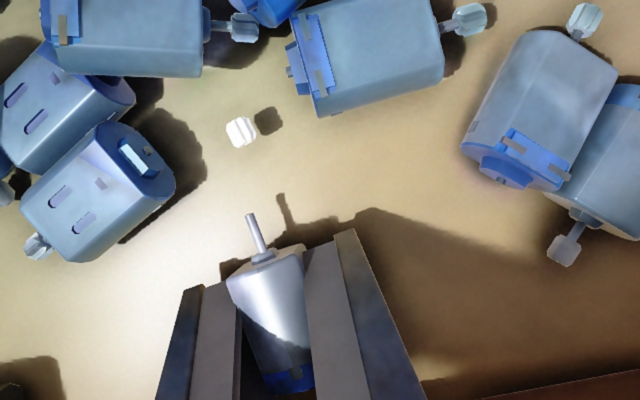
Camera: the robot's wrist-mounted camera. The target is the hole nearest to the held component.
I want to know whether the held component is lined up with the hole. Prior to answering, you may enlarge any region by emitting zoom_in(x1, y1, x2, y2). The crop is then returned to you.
zoom_in(90, 90, 400, 400)
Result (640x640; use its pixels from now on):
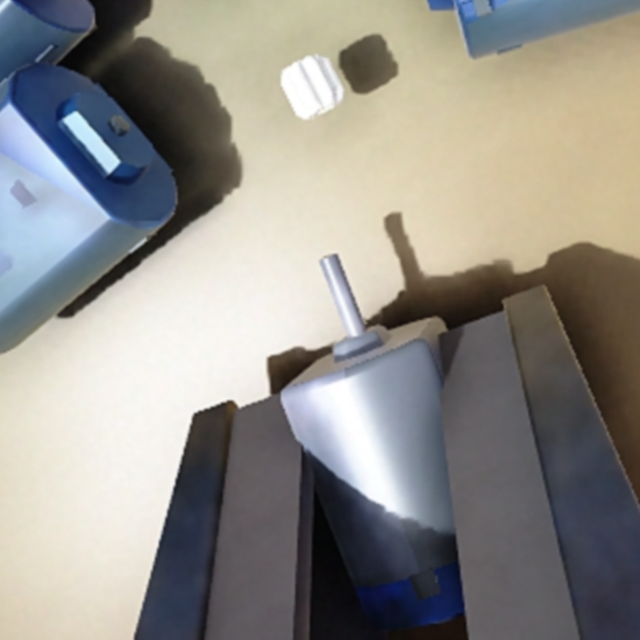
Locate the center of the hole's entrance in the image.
x=324, y=110
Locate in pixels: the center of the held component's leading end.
x=327, y=254
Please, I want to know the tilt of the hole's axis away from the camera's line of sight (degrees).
82°
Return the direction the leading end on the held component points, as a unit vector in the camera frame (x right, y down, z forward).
[-0.36, -0.93, -0.03]
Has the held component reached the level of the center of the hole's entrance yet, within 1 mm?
no
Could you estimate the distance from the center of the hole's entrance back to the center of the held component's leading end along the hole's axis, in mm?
12.6 mm
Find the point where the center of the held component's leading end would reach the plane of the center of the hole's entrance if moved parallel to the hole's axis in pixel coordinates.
x=266, y=138
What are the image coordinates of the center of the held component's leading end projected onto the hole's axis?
x=384, y=225
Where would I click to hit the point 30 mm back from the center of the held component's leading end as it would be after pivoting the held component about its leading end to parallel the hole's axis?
x=469, y=529
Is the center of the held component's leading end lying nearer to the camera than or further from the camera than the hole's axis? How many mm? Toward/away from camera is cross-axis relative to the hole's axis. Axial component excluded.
nearer, 0.3 mm
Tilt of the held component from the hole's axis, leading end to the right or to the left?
right
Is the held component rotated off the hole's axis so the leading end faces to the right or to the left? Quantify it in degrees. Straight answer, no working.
right, 6°
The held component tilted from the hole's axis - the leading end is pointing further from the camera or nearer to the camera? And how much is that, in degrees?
nearer, 1°
